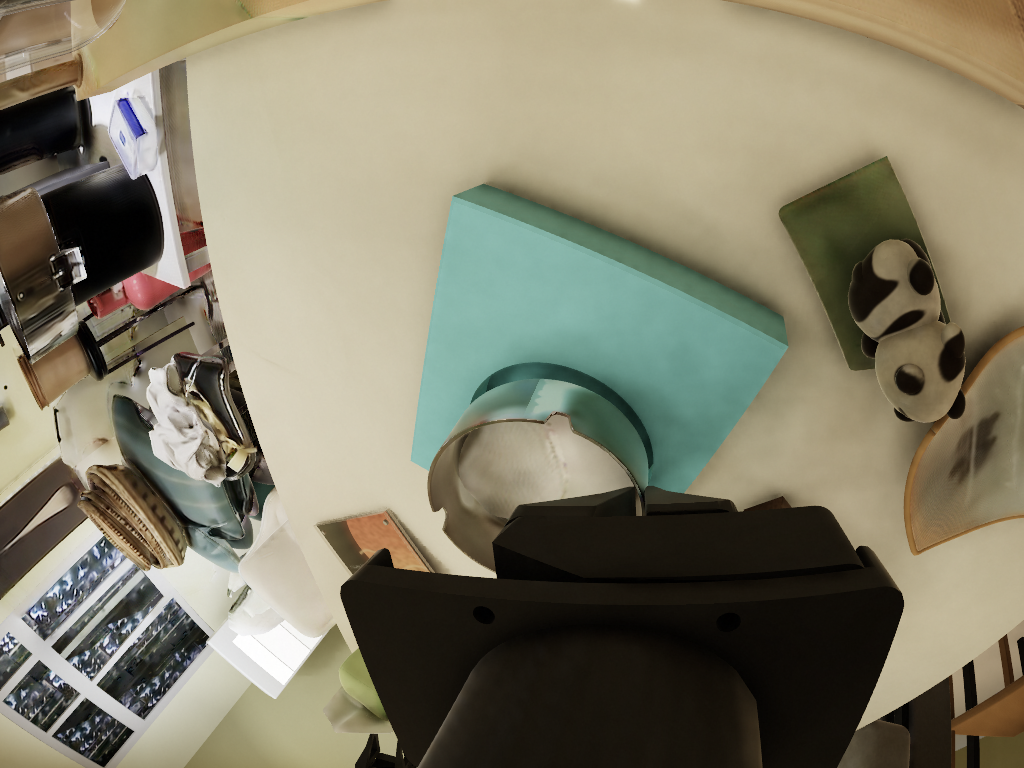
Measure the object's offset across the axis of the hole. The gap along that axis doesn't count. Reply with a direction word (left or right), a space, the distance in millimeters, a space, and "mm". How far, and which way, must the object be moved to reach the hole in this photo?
left 0.7 mm
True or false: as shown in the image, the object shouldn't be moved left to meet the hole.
False
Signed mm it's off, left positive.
-0.7 mm
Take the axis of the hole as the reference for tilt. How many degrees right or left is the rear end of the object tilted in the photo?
7° right.
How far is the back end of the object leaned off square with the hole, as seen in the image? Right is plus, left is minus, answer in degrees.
7°
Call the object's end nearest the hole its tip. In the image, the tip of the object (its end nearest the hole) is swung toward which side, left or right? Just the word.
left
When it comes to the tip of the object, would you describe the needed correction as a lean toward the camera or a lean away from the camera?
Toward
